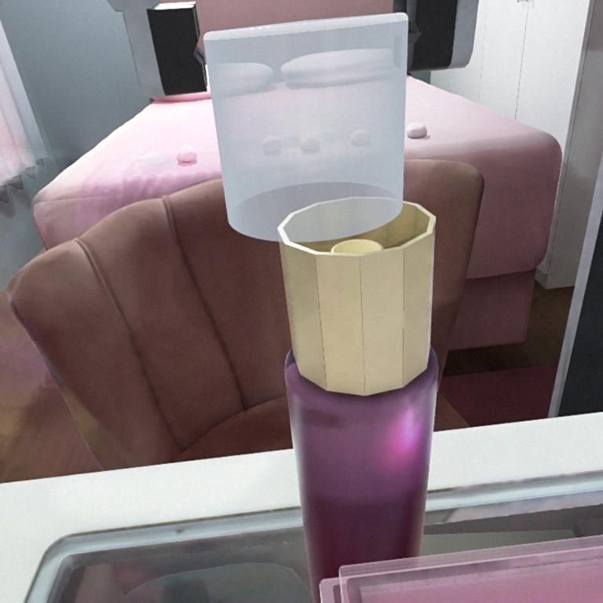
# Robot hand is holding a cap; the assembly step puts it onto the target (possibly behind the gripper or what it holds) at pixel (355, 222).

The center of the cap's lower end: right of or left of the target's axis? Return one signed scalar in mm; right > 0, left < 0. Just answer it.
-11.2
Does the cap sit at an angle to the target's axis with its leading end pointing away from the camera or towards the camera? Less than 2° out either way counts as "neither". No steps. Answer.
neither
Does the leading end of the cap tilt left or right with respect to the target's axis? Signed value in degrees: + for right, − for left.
-1
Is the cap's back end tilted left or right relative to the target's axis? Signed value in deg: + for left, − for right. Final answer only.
-1
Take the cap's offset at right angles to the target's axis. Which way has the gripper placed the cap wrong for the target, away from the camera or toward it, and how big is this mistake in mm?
Away from the camera, 4.8 mm.
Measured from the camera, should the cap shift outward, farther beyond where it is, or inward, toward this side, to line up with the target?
Inward
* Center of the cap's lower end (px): (314, 208)
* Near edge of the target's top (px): (360, 255)
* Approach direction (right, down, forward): [0.09, 0.86, 0.50]
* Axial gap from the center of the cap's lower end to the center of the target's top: 3.1 mm
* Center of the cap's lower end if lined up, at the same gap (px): (355, 211)
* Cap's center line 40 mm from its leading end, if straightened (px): (301, 50)
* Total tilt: 1°
